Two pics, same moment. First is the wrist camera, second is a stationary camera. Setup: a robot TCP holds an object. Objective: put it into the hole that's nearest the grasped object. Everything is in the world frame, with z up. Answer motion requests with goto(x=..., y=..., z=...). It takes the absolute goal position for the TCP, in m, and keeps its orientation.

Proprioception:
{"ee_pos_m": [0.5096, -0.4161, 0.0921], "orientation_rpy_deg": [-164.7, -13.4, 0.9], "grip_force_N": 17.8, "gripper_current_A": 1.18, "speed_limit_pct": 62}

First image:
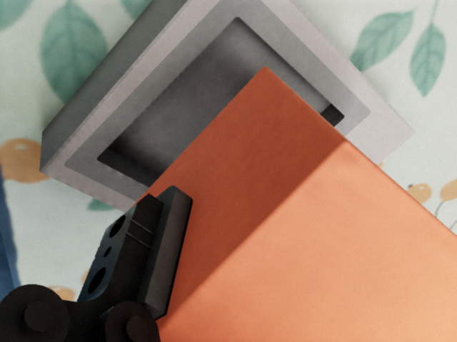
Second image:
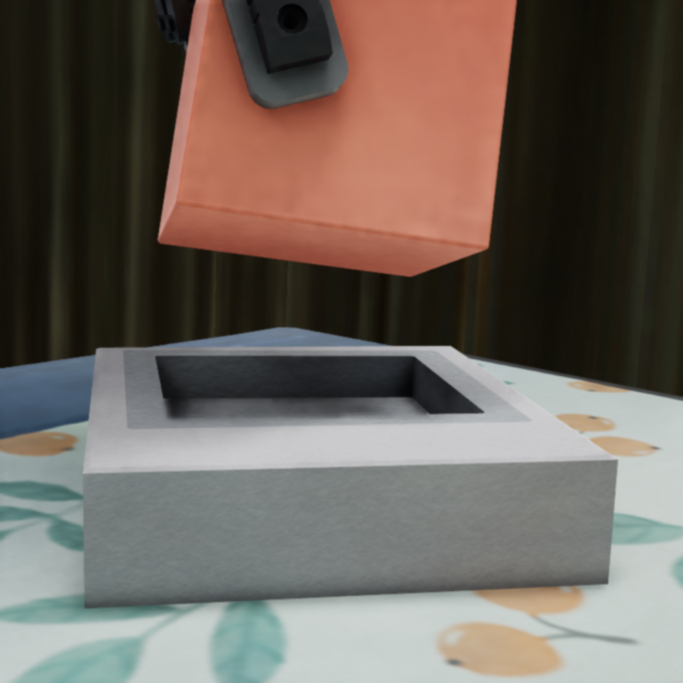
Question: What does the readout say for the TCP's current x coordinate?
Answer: 0.5096 m
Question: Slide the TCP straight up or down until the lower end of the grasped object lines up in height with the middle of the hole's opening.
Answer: goto(x=0.5096, y=-0.4161, z=0.0564)
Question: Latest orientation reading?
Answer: [-164.7, -13.4, 0.9]
